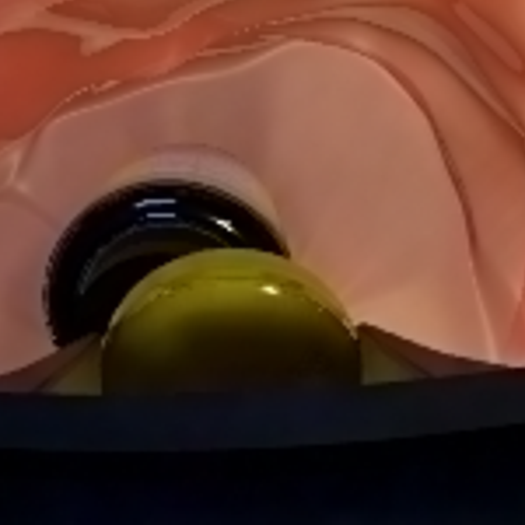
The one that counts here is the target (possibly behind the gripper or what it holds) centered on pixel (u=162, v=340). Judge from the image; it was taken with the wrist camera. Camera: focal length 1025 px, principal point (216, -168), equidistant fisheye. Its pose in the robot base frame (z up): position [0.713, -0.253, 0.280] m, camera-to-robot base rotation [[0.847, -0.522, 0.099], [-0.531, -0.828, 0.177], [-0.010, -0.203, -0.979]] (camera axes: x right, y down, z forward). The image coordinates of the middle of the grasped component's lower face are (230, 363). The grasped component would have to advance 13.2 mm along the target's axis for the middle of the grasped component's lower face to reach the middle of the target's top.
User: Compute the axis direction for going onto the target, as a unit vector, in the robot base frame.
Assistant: [0.00, 0.00, -1.00]
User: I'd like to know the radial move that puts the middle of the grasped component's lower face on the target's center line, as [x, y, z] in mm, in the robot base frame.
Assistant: [-9.8, 6.0, 0.0]
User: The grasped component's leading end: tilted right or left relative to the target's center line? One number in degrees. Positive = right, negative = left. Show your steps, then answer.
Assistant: Leading end at (230, 363)
10 mm back along its center line: (232, 392)
If it were straight, that would be at (231, 384)
The difference has a component of 1.8 px right
At about 6.83 px/mm, that's 1.8 / 6.83 = 0.3 mm
Its back end leans asin(0.3 / 10) = 2° that way, so its leading end points left
Answer: -2
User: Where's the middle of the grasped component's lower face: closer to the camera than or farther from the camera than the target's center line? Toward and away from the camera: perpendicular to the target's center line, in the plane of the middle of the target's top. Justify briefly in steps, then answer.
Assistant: Leading end at (230, 363), target at (162, 340)
Gap along the axis ≈ 13.2 mm
Pushed straight on, it lands at (230, 340)
Its miss has a component of 7.1 px closer to the camera
Scale that way ≈ 5.47 px/mm
Offset = 7.1 / 5.47 = 1.3 mm
Answer: Closer
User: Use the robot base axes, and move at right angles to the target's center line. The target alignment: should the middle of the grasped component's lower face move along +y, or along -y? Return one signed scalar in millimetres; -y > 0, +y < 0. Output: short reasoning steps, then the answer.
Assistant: Move right ≈ -11.4 mm, along [0.79, -0.61, 0.00]
Move farther from the camera ≈ 1.3 mm, along [-0.61, -0.79, 0.00]
y: -11.4 × -0.61 + 1.3 × -0.79 = 5.9 mm
Answer: -5.9
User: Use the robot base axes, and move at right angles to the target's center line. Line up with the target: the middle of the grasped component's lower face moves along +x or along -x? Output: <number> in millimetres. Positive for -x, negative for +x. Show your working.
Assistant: Move right ≈ -11.4 mm, along [0.79, -0.61, 0.00]
Move farther from the camera ≈ 1.3 mm, along [-0.61, -0.79, 0.00]
x: -11.4 × 0.79 + 1.3 × -0.61 = -9.8 mm
Answer: 9.8
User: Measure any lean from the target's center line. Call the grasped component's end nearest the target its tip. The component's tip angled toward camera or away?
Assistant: toward
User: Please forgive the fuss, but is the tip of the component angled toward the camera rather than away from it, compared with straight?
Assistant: Yes
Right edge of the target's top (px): (256, 349)
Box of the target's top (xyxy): [69, 252, 256, 424]
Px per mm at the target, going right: 5.9
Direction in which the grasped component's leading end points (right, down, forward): [0.00, 0.07, 1.00]
